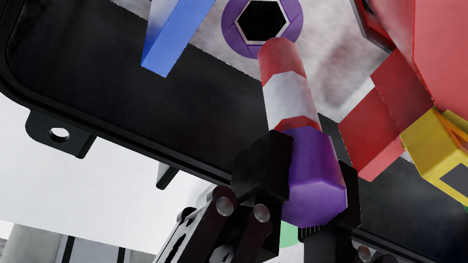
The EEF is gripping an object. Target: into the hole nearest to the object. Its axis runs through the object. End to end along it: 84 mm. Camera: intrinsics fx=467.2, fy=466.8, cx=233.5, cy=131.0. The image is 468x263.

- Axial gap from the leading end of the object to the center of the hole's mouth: 0.57 cm
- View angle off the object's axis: 30.7 deg
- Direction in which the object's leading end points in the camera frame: [-0.04, -0.65, 0.76]
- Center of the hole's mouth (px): (262, 23)
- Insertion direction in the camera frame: [-0.07, -0.63, 0.78]
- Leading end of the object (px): (275, 44)
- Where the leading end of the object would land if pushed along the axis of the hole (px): (273, 37)
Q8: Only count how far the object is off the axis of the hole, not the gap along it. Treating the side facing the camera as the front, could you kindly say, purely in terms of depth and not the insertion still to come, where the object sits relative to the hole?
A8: Behind it
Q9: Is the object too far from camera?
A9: Yes
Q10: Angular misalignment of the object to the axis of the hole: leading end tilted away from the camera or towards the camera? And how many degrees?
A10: Towards, 1.1 deg
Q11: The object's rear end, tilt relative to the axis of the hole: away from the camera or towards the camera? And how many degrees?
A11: Away, 1.1 deg
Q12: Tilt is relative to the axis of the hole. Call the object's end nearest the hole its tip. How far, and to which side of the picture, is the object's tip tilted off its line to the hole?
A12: 1.6° to the right
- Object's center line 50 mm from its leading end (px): (293, 124)
